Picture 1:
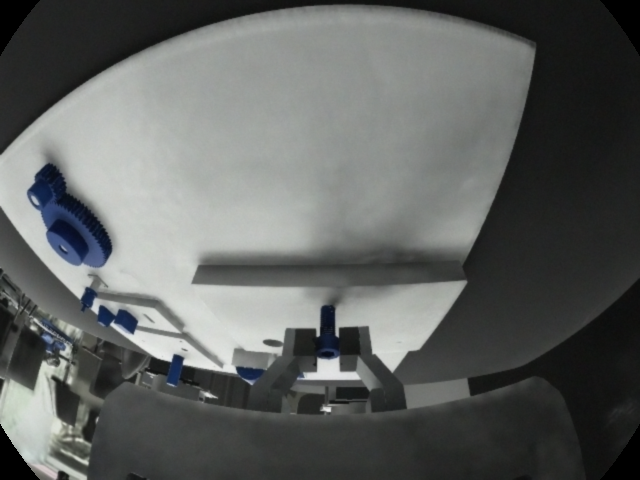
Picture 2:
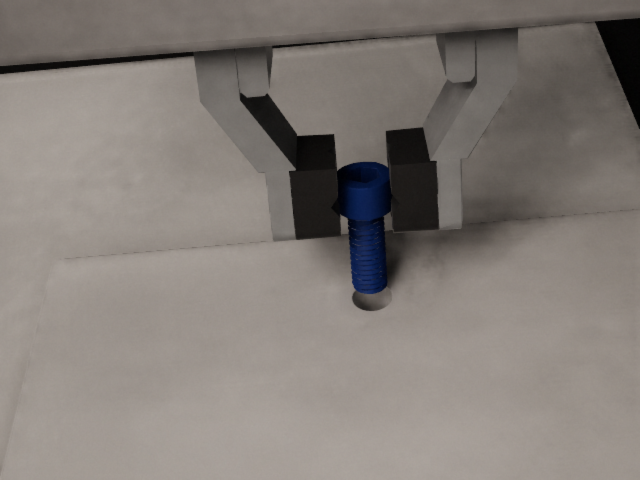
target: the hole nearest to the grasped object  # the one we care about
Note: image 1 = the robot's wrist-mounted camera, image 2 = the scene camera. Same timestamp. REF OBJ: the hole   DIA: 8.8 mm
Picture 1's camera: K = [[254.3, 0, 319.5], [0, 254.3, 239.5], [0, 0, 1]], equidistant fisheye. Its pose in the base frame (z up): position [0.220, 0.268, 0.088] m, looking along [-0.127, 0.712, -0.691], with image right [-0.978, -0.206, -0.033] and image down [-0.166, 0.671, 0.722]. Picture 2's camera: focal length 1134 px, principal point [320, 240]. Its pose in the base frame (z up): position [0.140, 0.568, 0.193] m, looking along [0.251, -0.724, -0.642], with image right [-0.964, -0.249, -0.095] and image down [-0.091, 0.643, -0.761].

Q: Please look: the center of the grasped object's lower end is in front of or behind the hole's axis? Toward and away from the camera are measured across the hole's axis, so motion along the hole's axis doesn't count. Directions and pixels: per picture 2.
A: Behind
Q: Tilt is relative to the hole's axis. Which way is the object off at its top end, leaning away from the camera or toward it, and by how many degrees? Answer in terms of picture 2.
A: Away from the camera, 9°
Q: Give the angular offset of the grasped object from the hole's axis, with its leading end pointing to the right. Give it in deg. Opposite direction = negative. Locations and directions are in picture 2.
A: -1
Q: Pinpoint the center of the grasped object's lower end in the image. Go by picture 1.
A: [327, 309]
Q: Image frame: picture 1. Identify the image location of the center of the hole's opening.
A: [328, 308]
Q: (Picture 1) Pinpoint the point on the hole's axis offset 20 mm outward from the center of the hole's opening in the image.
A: [327, 342]
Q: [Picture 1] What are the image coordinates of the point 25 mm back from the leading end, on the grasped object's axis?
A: [327, 349]
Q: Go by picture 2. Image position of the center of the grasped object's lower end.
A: [369, 284]
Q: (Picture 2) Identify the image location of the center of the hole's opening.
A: [372, 296]
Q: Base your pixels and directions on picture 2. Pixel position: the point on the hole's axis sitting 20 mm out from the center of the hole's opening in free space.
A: [366, 227]
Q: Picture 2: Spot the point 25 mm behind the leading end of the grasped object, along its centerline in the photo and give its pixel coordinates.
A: [363, 186]
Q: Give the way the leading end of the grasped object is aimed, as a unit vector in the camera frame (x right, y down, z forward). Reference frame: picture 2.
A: [0.07, 0.85, 0.51]
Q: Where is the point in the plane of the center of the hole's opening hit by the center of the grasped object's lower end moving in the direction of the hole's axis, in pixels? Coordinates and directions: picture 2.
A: [370, 289]
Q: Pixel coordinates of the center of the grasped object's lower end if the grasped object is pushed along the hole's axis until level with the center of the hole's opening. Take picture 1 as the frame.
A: [327, 306]
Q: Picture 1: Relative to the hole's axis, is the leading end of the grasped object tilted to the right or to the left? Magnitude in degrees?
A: Left, 1°
